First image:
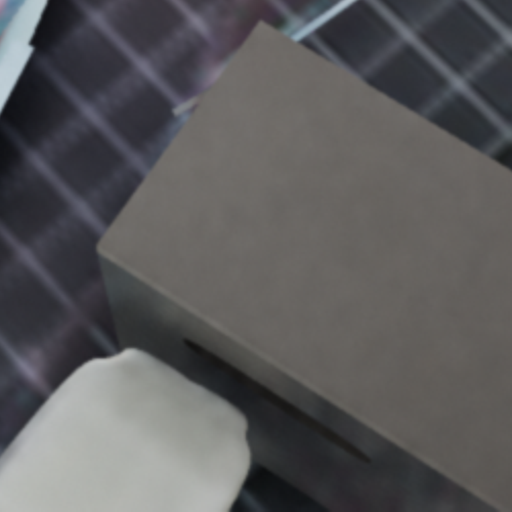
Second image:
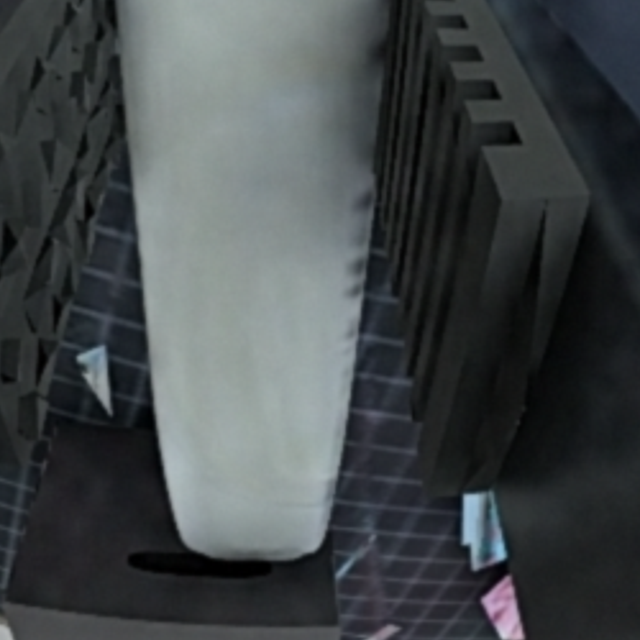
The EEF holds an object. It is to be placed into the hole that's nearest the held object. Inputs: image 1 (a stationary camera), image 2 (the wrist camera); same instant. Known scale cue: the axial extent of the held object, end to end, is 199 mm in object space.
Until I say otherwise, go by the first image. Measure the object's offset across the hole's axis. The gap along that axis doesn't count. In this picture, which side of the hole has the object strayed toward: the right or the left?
It has strayed toward the left.
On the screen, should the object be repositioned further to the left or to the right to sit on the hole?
It should be repositioned further to the right.
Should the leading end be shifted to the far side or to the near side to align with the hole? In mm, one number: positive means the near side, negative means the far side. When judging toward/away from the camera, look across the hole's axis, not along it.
2
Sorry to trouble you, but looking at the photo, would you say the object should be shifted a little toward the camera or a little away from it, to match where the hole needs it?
toward
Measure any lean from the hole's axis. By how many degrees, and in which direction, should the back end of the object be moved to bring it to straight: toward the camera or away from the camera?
15°, away from the camera
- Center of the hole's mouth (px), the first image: (276, 400)
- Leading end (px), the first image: (191, 380)
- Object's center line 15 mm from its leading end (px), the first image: (119, 478)
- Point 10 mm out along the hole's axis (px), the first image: (227, 472)
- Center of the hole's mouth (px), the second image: (199, 565)
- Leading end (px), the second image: (252, 556)
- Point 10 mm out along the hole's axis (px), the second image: (198, 533)
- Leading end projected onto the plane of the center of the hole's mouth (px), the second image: (251, 567)
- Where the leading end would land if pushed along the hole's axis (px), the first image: (208, 356)
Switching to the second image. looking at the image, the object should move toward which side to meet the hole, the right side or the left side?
the left side
